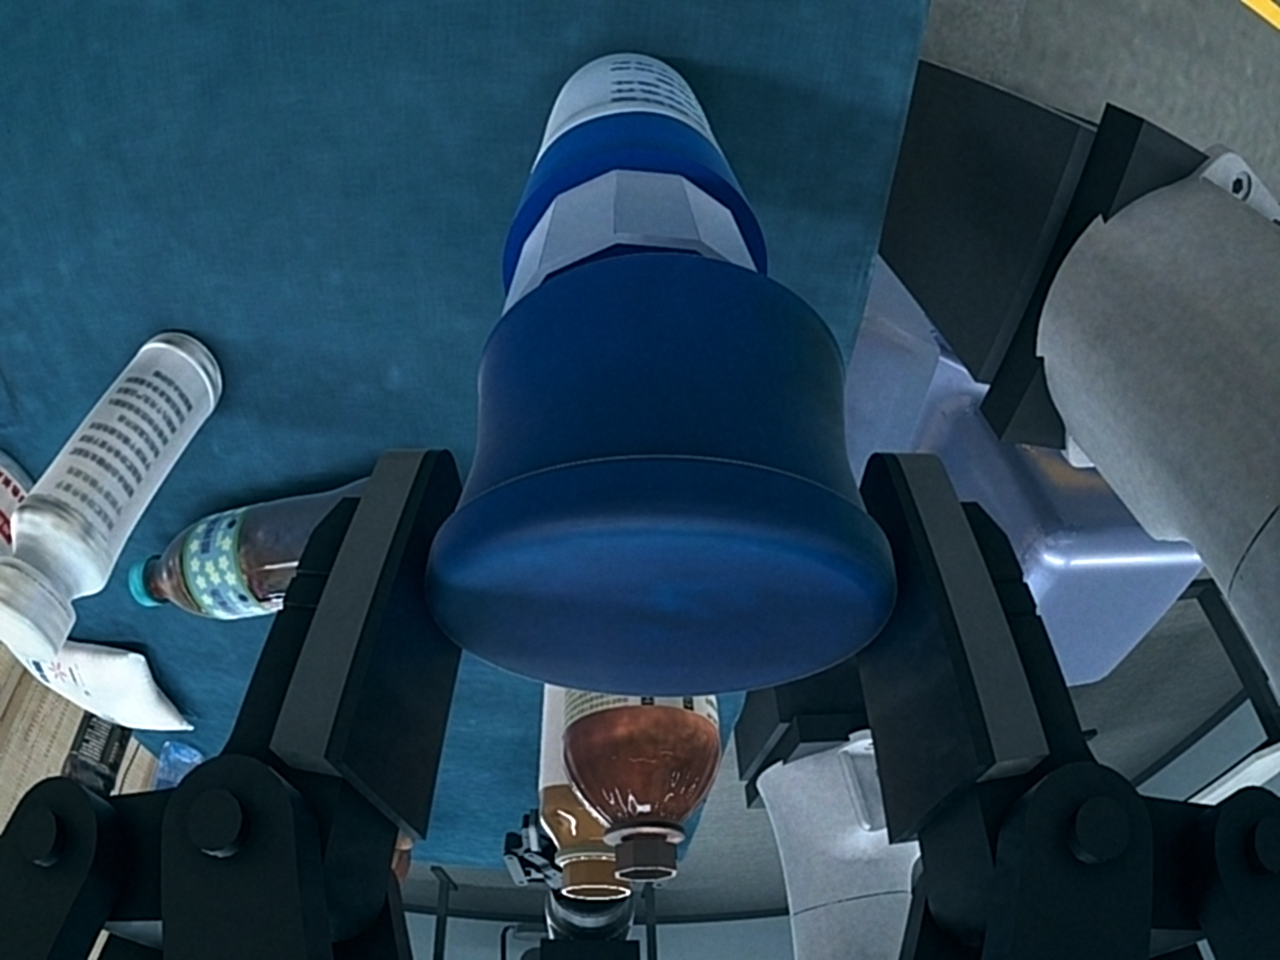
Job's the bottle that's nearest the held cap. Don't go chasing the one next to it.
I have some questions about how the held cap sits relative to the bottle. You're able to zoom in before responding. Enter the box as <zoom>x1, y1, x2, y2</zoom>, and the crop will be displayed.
<zoom>380, 60, 1000, 680</zoom>
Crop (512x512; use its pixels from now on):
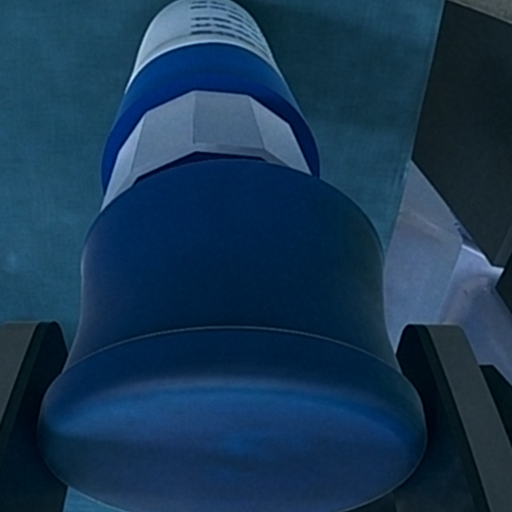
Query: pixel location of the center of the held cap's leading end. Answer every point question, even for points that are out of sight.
(232, 279)
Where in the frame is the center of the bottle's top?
(215, 254)
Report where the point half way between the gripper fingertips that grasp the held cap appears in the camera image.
(231, 393)
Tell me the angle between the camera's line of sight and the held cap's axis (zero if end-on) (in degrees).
49°
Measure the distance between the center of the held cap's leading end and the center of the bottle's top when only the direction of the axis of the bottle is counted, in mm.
7 mm
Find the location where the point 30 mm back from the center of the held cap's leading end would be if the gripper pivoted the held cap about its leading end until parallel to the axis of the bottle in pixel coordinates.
(246, 433)
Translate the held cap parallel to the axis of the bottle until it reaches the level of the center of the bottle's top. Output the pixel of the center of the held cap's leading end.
(230, 255)
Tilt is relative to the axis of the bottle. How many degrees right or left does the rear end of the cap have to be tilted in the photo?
4° right.
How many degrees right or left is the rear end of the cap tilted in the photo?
4° left.
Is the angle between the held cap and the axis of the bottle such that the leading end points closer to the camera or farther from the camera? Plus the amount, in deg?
Closer, 13°
